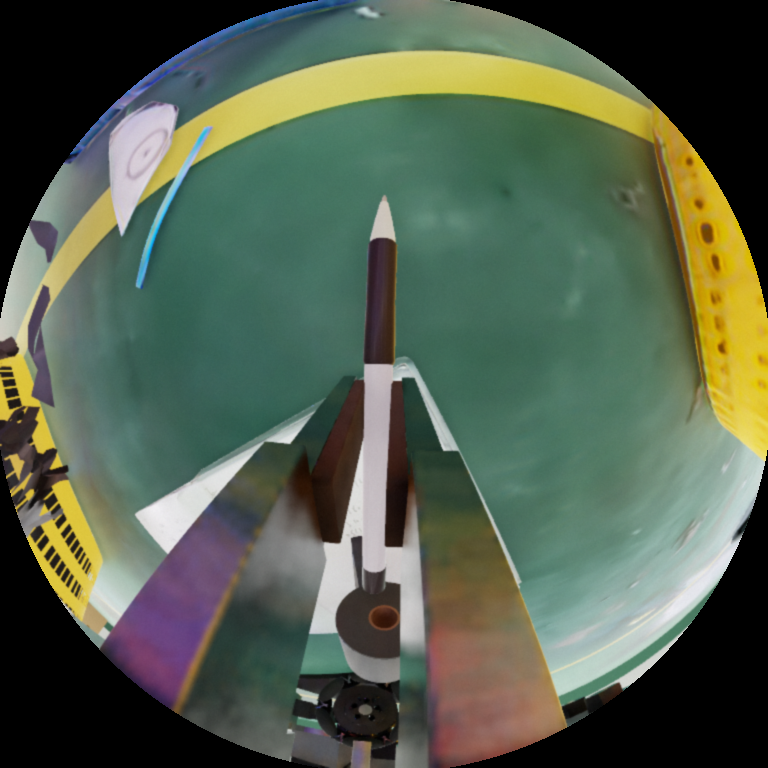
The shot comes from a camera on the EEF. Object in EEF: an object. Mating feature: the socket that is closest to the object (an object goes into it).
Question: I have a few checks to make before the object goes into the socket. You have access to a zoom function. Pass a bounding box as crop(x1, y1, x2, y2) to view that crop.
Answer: crop(330, 500, 490, 660)
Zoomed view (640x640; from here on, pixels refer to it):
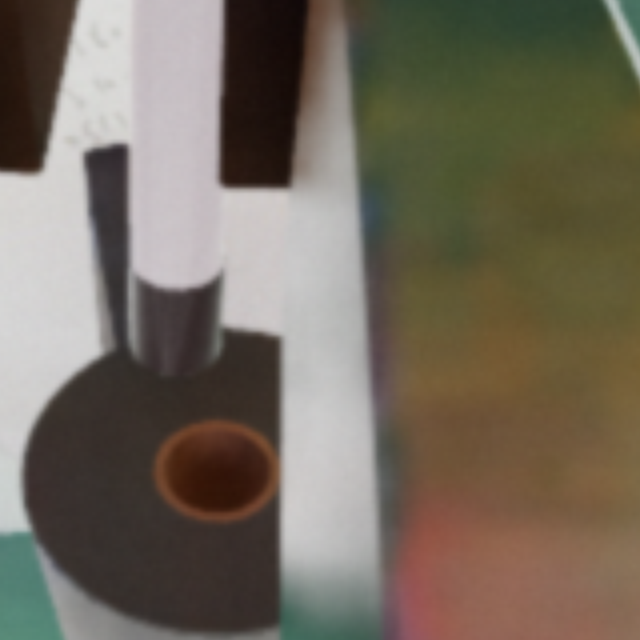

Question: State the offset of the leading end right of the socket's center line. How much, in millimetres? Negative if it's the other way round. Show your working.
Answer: Leading end at (175, 352), socket at (217, 470)
Gap along the axis ≈ 27.9 mm
Pushed straight in, it lands at (177, 472)
Its miss has a component of 40.1 px left
Scale that way ≈ 9.22 px/mm
Offset = 40.1 / 9.22 = 4.3 mm
Answer: -4.3

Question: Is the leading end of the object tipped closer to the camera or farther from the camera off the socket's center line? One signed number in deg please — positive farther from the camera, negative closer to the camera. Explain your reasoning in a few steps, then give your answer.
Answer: Leading end at (175, 352)
30 mm back along its center line: (180, 95)
If it were straight, that would be at (174, 148)
The difference has a component of 60.5 px farther from the camera
At about 8.87 px/mm, that's 60.5 / 8.87 = 6.8 mm
Its rear end leans asin(6.8 / 30) = 13° that way, so its leading end points closer to the camera
Answer: -13
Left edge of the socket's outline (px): (163, 469)
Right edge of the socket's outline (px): (270, 470)
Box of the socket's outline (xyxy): [164, 429, 270, 513]
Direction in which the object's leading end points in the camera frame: [-0.03, 1.00, 0.02]
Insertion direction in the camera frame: [-0.02, 0.97, 0.25]
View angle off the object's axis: 45 degrees
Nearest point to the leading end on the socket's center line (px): (223, 350)
